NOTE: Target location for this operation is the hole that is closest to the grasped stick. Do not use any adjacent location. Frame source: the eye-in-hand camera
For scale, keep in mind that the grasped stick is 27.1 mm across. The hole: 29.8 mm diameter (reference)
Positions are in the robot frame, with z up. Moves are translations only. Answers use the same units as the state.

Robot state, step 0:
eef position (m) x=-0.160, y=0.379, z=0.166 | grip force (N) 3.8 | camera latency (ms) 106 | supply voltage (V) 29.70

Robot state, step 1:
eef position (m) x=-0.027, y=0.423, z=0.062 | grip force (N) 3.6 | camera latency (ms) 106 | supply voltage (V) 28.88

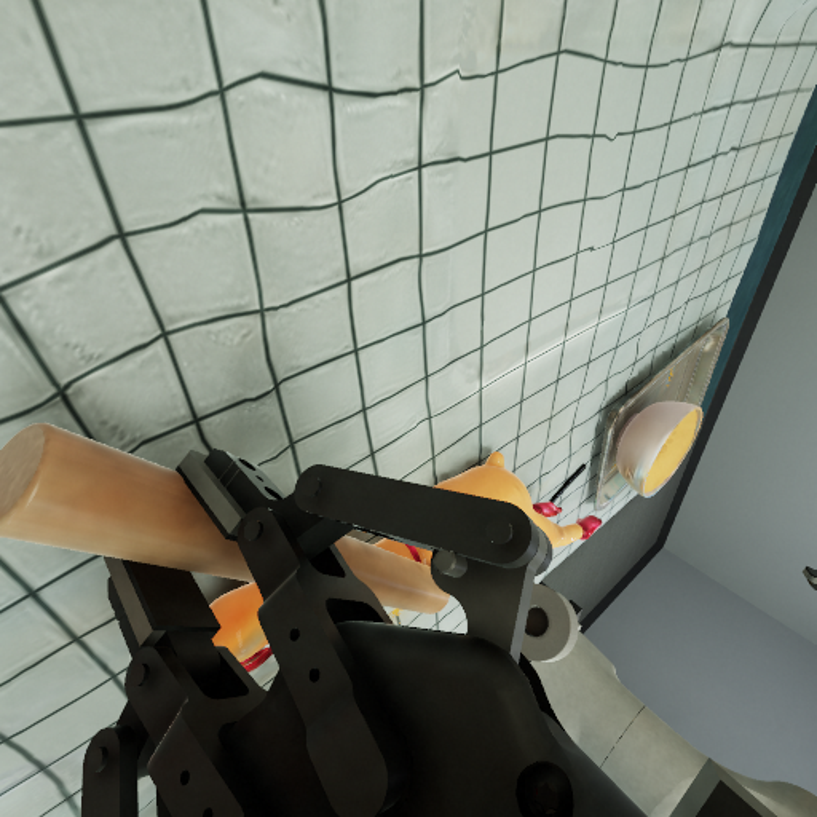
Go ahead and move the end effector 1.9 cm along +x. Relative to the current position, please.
x=0.019, y=0.000, z=0.000
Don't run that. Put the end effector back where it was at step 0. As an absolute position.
x=-0.160, y=0.379, z=0.166
